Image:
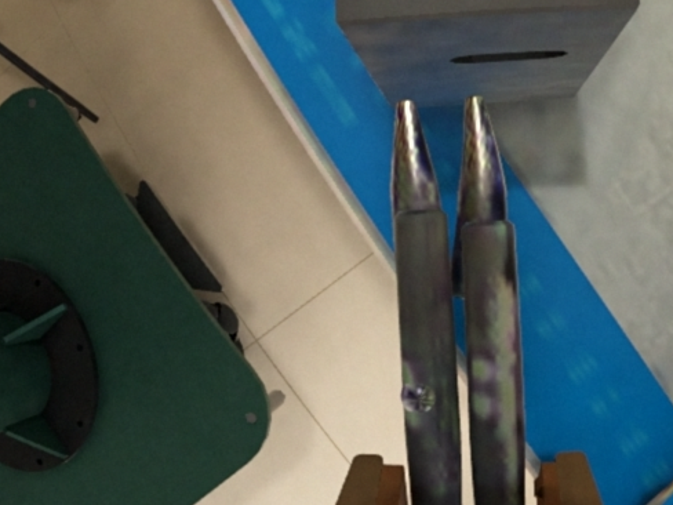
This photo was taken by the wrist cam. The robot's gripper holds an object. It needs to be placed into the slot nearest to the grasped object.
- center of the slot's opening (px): (509, 57)
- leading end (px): (440, 97)
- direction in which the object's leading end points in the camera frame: [-0.06, -0.99, 0.09]
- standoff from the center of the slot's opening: 6.8 mm
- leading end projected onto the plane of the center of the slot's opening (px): (437, 52)
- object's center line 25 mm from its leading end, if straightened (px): (450, 272)
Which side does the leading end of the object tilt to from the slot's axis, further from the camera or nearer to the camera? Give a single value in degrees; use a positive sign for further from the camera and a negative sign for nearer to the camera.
0
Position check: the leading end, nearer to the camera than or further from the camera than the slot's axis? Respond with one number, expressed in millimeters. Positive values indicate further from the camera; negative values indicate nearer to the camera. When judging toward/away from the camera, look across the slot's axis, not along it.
-5.6
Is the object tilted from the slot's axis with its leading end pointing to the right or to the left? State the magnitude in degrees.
0°
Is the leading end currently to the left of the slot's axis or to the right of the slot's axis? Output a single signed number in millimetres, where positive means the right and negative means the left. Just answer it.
-10.6
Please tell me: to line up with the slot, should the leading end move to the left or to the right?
right
